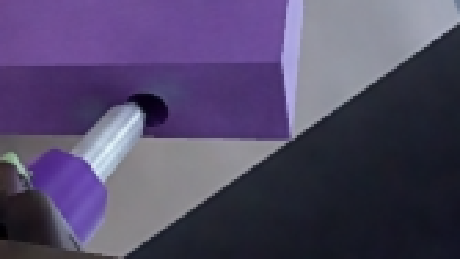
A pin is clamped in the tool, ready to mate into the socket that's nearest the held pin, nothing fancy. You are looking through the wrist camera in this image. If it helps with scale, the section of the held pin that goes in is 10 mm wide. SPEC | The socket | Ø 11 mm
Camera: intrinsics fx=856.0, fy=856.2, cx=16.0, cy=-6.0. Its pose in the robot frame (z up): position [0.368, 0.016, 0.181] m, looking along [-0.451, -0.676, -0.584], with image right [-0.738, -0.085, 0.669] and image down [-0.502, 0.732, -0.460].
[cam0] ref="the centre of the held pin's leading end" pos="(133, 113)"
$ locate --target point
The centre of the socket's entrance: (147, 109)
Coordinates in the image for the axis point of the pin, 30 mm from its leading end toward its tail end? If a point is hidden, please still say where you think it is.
(80, 174)
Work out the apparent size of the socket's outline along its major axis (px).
44 px
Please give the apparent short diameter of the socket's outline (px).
32 px
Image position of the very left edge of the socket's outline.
(126, 103)
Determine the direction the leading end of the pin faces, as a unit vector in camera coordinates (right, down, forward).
[0.51, -0.34, 0.79]
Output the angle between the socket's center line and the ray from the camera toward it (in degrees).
42 deg
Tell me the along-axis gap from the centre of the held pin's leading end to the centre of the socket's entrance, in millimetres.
3.0 mm
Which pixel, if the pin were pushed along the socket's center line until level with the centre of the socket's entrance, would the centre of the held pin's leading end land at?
(136, 105)
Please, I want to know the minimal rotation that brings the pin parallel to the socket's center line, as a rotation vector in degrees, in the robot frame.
[2, -1, 16]
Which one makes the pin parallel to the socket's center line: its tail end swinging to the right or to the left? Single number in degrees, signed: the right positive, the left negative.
14
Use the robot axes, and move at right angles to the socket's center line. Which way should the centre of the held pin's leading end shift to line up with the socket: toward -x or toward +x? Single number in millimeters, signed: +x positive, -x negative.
-2.3
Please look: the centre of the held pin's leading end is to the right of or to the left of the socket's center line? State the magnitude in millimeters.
Left, 2.9 mm
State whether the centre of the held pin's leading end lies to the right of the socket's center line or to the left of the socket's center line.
Left
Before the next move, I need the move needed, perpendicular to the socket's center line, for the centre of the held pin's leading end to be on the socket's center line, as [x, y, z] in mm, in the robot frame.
[-2.3, 0.8, 1.6]
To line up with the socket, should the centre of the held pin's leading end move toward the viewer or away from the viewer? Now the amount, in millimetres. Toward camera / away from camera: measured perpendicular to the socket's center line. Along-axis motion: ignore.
Away, 0.2 mm
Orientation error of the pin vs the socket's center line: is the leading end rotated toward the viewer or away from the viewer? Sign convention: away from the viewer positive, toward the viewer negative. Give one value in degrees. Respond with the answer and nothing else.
8
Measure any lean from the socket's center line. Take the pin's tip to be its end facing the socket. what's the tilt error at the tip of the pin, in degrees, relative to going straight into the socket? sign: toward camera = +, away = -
-8°
